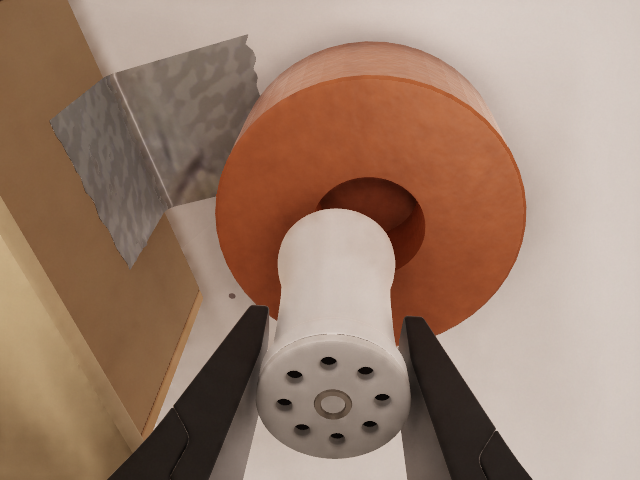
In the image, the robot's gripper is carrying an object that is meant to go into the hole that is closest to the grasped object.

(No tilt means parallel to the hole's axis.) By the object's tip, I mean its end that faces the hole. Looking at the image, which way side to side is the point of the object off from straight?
Left

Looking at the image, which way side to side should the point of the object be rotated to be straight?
Right

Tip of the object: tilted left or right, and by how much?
Left by 2°

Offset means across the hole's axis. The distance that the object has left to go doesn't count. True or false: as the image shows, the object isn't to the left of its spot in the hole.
False

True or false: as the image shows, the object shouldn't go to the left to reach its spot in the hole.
True

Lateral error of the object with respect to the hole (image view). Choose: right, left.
Left

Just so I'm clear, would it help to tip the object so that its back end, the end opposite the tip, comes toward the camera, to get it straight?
No

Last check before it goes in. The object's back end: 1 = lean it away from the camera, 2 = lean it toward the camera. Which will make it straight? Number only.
1

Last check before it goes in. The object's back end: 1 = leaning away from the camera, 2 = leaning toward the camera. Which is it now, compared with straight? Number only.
2

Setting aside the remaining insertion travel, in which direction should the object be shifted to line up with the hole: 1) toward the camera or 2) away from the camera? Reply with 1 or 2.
1

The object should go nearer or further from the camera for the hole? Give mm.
Nearer, 1.6 mm.

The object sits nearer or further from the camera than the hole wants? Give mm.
Further, 1.6 mm.
